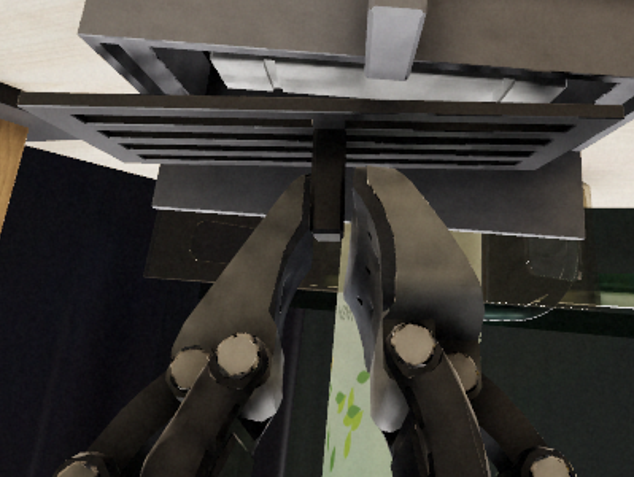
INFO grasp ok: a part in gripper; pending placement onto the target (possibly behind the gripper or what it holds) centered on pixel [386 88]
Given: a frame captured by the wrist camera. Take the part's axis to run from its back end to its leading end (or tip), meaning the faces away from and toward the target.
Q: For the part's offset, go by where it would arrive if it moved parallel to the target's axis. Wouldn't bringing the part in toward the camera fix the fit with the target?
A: No

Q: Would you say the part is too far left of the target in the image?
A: Yes

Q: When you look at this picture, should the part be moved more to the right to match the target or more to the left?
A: right

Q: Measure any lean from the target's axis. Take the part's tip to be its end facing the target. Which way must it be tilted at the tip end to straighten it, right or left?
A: right

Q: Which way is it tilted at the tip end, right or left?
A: left

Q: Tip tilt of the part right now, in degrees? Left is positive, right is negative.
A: +4°
